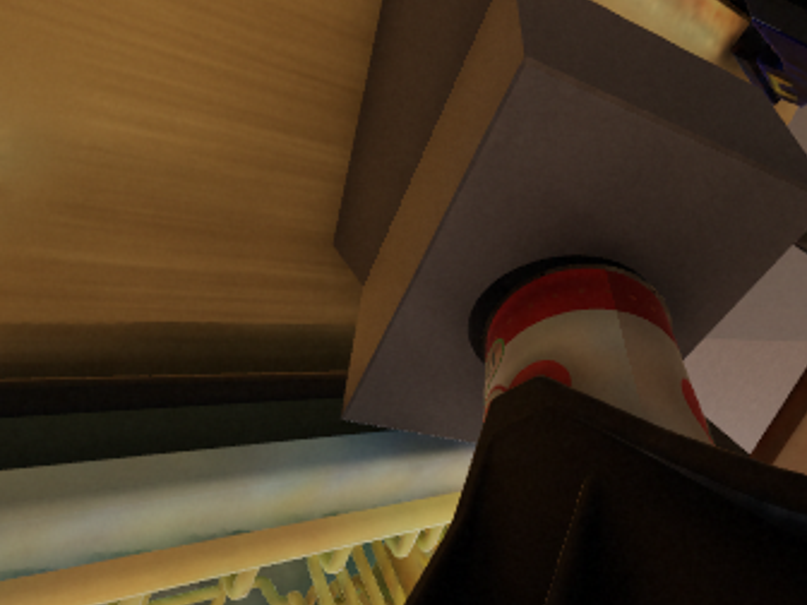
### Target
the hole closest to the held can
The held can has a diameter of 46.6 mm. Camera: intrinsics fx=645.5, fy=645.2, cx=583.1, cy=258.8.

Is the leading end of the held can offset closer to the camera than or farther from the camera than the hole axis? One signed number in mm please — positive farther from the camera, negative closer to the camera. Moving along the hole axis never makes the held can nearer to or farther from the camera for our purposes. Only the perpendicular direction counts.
+0.5
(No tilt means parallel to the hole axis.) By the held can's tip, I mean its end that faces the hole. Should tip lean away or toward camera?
toward
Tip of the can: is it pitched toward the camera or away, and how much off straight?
Away, 9°
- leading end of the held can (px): (578, 343)
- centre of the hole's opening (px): (565, 327)
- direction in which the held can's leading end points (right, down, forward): [-0.12, -0.54, 0.83]
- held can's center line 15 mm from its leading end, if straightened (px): (587, 393)
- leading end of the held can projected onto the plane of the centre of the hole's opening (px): (576, 327)
